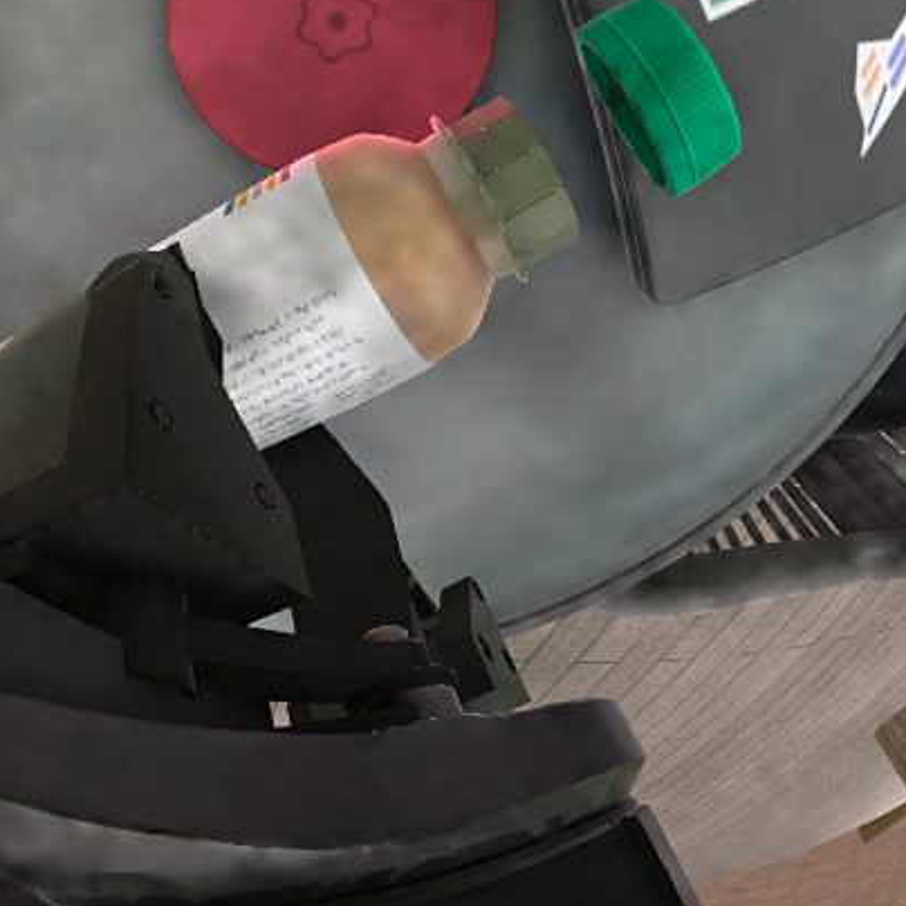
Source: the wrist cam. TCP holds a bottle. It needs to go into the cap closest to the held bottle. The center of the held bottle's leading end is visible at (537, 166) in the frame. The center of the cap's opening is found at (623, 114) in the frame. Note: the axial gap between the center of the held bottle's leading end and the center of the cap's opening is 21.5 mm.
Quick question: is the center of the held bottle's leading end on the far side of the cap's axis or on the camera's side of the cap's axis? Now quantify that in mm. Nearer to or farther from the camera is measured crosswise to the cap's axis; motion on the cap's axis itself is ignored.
Unclear from this view: probably between 6.0 mm to the camera's side and 8.0 mm to the far side. A closer look or another angle would help.

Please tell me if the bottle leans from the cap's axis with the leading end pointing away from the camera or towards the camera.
away

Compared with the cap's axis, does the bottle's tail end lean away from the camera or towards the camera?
towards

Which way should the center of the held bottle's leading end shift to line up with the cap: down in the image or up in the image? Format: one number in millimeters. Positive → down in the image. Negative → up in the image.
-0.1
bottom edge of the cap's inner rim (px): (663, 186)
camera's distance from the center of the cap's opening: 13.4 cm
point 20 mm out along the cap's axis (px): (543, 162)
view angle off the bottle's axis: 81°
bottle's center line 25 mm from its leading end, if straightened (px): (439, 223)
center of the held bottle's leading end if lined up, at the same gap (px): (537, 166)
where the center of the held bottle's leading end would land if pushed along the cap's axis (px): (621, 116)
